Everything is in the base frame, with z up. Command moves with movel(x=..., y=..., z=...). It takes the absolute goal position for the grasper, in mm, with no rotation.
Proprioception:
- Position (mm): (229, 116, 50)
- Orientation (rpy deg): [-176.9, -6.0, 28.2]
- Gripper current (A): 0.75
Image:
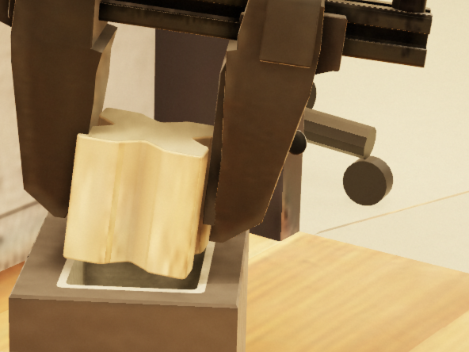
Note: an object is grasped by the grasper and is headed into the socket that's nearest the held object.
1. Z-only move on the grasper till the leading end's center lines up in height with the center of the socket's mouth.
movel(x=229, y=116, z=47)

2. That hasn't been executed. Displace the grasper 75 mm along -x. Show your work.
Now at (229, 116, 50)
Move by (-75, 0, 0)
x: 229 - 75 = 154
y: 116 + 0 = 116
z: 50 + 0 = 50
Answer: movel(x=154, y=116, z=50)

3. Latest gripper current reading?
0.75 A
